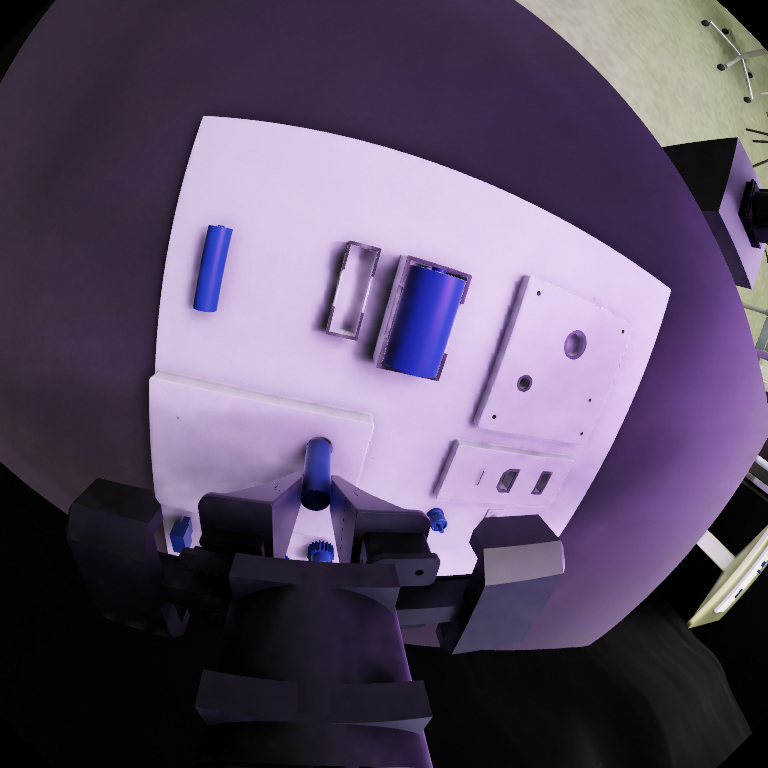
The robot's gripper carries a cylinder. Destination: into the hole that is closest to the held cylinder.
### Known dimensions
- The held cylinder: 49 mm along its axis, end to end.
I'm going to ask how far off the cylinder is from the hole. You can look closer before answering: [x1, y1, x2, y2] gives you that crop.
[260, 410, 380, 530]
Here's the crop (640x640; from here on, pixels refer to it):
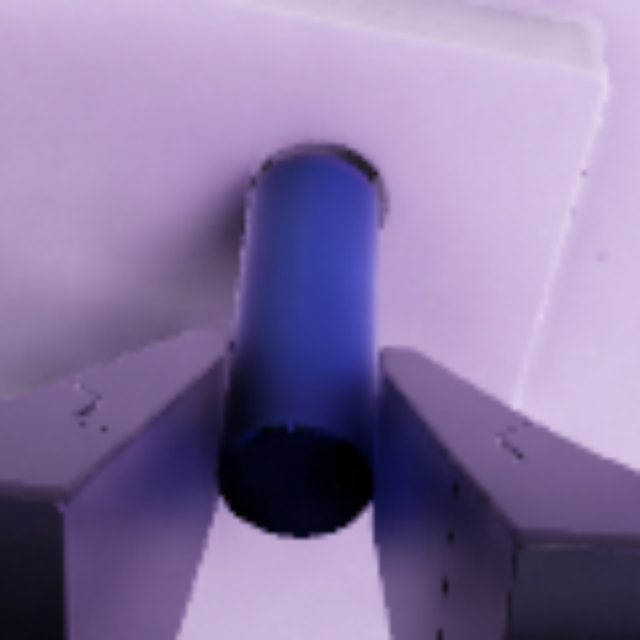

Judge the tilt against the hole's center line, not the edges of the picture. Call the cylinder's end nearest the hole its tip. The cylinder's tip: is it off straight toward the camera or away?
Toward, by 4°.

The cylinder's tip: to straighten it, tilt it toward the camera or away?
Away, by 4°.
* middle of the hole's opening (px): (317, 202)
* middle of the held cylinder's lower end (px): (314, 206)
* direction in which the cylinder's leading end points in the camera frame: [-0.12, -0.41, 0.90]
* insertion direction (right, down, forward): [-0.14, -0.36, 0.92]
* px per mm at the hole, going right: 8.2
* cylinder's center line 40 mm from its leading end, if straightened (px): (305, 408)
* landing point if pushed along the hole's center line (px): (314, 198)
